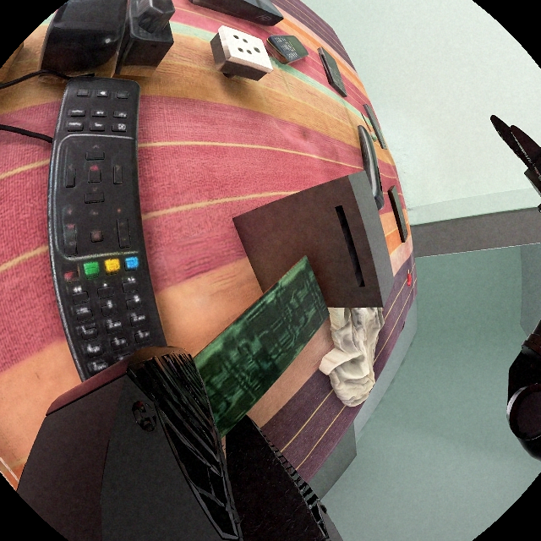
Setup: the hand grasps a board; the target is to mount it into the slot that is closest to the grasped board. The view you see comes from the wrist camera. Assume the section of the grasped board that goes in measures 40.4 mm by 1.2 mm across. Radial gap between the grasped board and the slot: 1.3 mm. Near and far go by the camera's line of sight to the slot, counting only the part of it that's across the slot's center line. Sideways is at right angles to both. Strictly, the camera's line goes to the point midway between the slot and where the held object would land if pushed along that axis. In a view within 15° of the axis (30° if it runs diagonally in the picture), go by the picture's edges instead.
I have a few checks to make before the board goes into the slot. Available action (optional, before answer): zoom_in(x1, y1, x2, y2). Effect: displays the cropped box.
zoom_in(110, 120, 430, 440)
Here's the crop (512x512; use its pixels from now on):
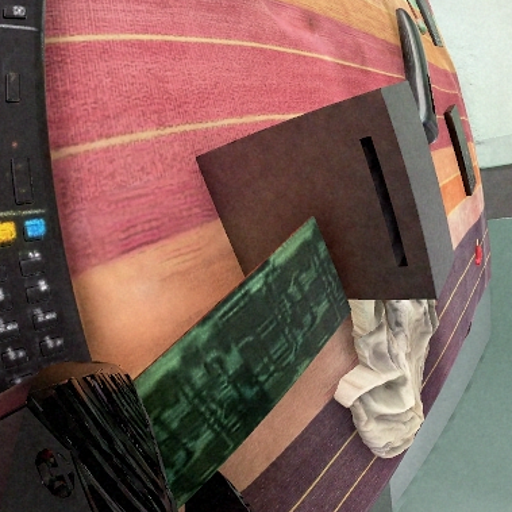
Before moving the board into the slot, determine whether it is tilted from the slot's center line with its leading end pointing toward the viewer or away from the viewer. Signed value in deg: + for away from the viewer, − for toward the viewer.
-10
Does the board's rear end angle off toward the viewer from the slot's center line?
No
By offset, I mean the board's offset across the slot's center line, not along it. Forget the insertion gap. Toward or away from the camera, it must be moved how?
Toward the camera
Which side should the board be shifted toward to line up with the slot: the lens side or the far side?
the lens side
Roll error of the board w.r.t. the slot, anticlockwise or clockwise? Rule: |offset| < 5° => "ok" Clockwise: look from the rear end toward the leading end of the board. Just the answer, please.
ok
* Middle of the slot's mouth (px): (386, 205)
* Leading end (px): (333, 266)
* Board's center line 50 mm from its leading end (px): (236, 373)
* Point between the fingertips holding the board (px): (159, 430)
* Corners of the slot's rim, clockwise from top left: (359, 138), (370, 135), (408, 266), (397, 267)
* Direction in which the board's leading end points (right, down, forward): [0.63, -0.55, 0.54]
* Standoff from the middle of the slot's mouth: 5.4 mm
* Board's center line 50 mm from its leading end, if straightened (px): (240, 361)
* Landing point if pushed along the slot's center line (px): (340, 258)
